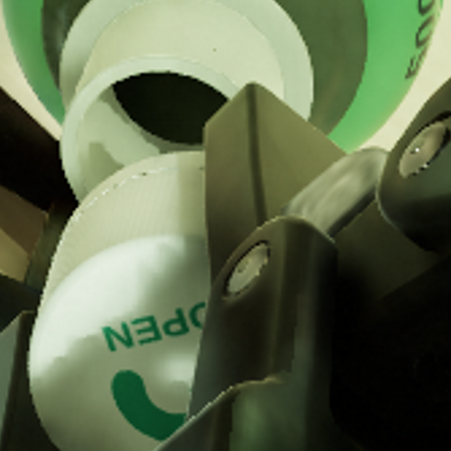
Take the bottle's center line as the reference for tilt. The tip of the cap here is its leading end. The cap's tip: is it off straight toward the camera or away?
Away, by 5°.

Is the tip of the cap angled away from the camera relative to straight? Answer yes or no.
yes

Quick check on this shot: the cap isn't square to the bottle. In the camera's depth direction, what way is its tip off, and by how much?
Away from the camera, 5°

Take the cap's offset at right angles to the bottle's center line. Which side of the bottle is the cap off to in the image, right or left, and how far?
Right, 7.4 mm
